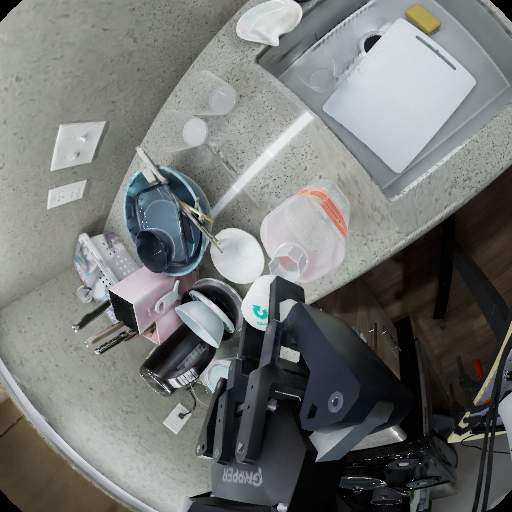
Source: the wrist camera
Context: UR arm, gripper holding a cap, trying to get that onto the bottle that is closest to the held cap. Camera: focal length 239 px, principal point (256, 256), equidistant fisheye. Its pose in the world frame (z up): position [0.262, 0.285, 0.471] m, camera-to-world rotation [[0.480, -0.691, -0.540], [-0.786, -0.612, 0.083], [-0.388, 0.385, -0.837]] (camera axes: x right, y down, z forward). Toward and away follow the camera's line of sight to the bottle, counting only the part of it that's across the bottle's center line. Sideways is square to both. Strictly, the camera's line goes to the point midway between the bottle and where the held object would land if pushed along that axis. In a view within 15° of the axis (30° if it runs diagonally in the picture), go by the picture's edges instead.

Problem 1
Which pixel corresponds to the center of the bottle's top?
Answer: (284, 269)
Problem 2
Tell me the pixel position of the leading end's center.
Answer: (273, 294)
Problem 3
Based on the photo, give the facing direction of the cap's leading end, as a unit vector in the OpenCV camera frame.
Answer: [0.36, -0.39, 0.85]
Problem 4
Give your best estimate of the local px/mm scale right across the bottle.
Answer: 1.2
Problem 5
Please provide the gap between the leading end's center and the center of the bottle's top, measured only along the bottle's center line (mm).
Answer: 31.9
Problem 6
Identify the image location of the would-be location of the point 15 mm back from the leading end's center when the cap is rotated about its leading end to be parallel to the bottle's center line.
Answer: (266, 306)
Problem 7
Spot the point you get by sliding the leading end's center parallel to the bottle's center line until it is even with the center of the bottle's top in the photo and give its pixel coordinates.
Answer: (286, 274)
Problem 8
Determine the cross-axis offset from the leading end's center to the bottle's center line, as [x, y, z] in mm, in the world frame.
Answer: [2.9, 4.1, 0.0]
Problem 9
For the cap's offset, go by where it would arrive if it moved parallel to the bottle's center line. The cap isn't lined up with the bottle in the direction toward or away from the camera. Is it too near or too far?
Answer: Too far
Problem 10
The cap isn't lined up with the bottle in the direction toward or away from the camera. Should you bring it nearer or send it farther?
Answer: Nearer
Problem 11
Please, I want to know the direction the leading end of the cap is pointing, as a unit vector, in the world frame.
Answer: [-0.02, 0.03, -1.00]
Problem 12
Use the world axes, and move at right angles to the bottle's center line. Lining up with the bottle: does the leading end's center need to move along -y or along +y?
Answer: +y
